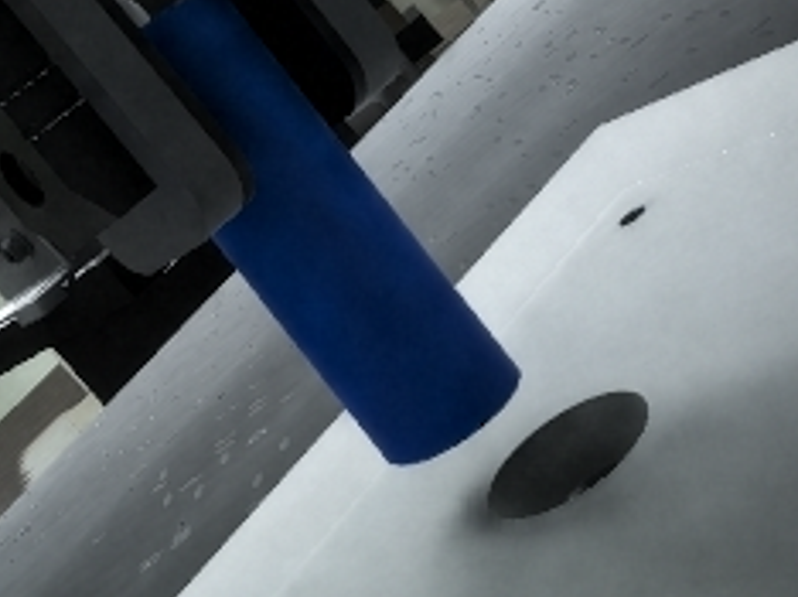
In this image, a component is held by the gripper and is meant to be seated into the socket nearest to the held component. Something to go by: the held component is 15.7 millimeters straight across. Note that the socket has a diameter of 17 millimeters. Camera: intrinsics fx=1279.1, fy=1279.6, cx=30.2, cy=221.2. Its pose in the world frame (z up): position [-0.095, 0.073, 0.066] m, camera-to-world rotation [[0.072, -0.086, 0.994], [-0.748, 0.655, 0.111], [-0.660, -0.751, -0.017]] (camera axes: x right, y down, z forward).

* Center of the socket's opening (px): (564, 452)
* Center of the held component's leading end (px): (455, 418)
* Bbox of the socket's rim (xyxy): [488, 390, 646, 517]
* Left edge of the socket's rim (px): (490, 509)
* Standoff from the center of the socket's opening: 6.8 mm
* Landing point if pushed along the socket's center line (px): (500, 470)
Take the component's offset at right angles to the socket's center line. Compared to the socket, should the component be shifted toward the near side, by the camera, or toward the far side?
Toward the near side, 5.8 mm.
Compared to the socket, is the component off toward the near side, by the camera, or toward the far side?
Toward the far side, 5.8 mm.
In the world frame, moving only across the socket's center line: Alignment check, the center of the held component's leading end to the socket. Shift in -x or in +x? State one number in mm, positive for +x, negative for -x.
-6.2
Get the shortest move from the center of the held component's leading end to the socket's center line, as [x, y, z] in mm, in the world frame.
[-6.2, -5.4, 0.0]
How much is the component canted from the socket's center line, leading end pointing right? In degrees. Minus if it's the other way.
-3
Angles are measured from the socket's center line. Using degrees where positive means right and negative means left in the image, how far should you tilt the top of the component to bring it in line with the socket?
-3°
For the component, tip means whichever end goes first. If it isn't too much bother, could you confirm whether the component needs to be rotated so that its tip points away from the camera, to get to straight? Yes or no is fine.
Yes
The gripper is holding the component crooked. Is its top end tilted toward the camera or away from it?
away
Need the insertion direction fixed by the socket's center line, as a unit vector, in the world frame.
[0.00, 0.00, -1.00]
